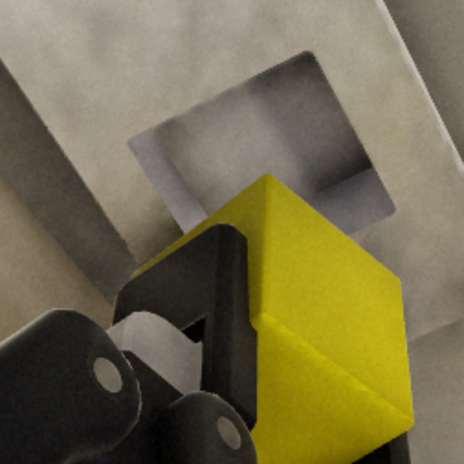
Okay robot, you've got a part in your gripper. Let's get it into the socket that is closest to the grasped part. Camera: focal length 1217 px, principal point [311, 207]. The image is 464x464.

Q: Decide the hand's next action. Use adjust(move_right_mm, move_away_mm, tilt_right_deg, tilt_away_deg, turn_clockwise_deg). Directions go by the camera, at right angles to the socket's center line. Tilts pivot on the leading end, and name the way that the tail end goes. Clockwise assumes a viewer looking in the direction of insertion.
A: adjust(1.3, -13.4, 5, -11, 17)
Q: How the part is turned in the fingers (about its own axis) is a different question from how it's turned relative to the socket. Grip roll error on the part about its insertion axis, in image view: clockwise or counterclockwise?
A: counterclockwise
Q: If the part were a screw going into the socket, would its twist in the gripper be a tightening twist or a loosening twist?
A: It would be a loosening twist of 5 degrees.
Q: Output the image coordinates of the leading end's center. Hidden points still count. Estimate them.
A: [266, 275]
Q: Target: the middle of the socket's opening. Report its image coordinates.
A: [264, 177]
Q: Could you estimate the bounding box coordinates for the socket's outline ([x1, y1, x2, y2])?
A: [124, 47, 398, 294]
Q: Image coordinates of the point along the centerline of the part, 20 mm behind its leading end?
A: [264, 371]
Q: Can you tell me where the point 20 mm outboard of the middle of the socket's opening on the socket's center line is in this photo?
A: [271, 241]
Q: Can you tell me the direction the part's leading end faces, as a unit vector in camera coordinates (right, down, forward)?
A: [-0.01, -0.64, 0.77]
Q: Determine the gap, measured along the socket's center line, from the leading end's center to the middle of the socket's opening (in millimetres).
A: 7.4
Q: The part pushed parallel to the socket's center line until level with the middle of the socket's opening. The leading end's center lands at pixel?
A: [264, 251]
